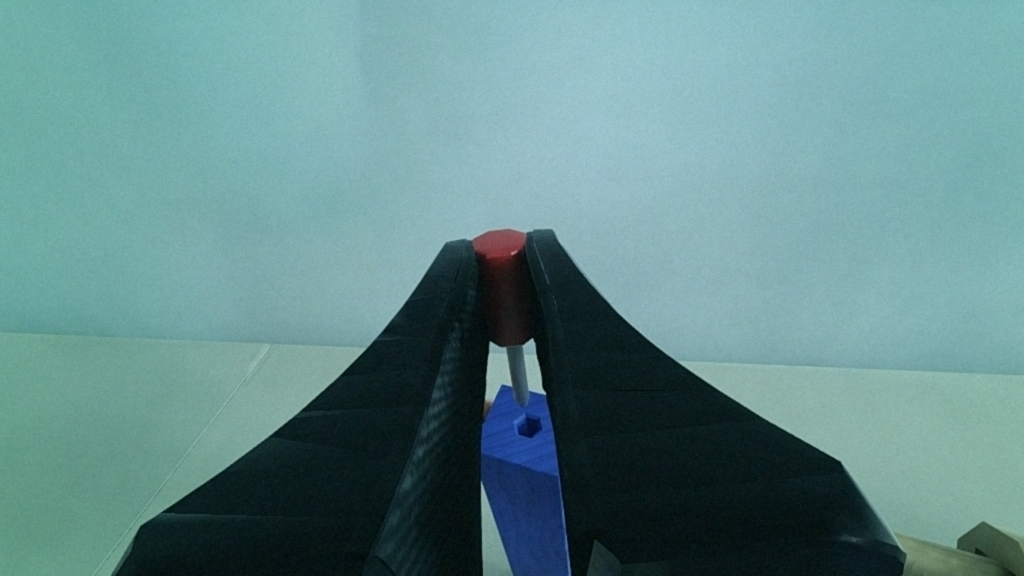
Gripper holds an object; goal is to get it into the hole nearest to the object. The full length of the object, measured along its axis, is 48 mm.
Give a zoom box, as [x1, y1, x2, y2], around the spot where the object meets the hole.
[450, 260, 630, 440]
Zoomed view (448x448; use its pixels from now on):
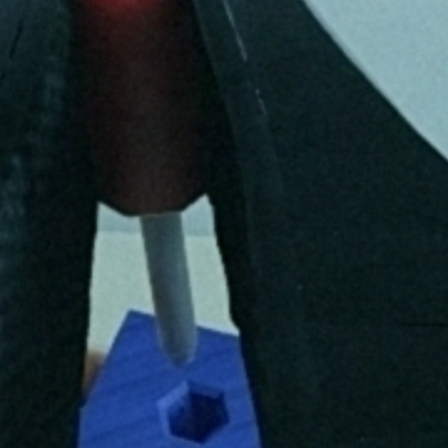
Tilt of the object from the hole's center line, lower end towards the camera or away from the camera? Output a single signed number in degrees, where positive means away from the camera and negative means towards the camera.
-9.3
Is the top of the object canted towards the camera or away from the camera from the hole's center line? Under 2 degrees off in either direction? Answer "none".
away
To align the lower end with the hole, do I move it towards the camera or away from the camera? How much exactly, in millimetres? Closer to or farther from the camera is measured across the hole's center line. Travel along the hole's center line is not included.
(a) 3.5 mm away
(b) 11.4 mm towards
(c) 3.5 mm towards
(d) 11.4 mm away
c
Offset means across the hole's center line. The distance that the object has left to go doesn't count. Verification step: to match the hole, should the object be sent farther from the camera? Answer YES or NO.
NO
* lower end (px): (181, 360)
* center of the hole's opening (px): (194, 412)
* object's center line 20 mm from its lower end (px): (159, 212)
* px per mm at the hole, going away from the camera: 8.3
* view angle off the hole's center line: 32.5 degrees
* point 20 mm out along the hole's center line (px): (174, 295)
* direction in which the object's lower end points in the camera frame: [0.12, 0.86, 0.50]
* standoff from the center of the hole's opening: 4.8 mm
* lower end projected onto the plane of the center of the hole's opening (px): (185, 385)
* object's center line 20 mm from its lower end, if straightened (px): (160, 235)
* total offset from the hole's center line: 3.5 mm
